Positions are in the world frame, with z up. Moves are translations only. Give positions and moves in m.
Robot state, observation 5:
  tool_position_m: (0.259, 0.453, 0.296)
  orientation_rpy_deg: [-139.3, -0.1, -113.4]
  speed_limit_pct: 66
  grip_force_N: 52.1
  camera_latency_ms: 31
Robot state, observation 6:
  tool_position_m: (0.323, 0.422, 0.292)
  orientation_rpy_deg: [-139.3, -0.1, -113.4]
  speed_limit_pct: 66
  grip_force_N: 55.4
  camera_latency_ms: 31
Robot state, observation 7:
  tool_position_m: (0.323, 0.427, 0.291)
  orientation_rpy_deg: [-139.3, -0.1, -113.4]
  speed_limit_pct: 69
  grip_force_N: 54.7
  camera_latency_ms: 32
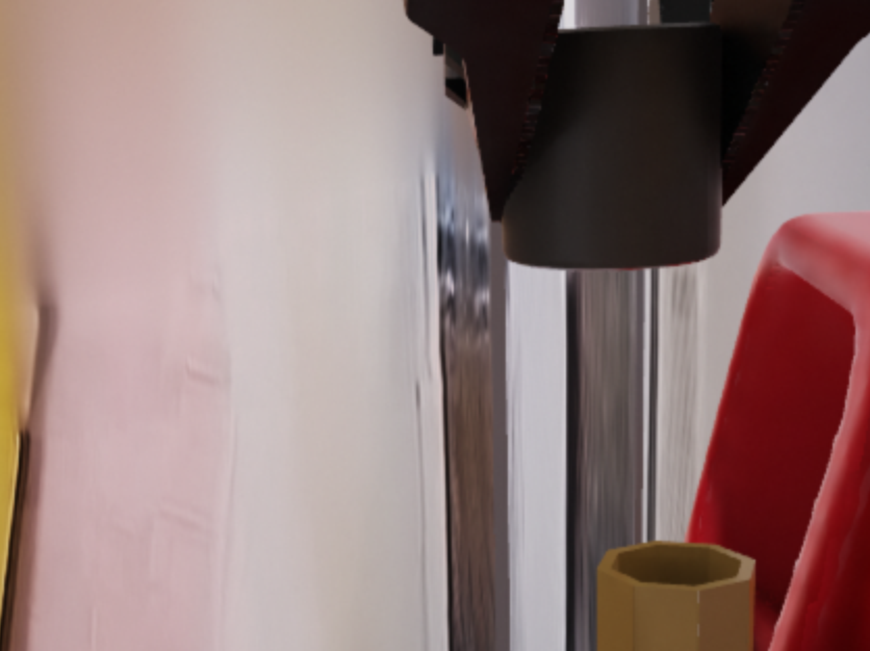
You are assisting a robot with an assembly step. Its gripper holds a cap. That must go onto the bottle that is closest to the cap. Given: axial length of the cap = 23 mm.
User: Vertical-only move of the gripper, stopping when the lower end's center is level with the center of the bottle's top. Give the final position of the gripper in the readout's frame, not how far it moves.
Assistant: (0.323, 0.427, 0.256)
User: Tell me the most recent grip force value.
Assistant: 54.7 N
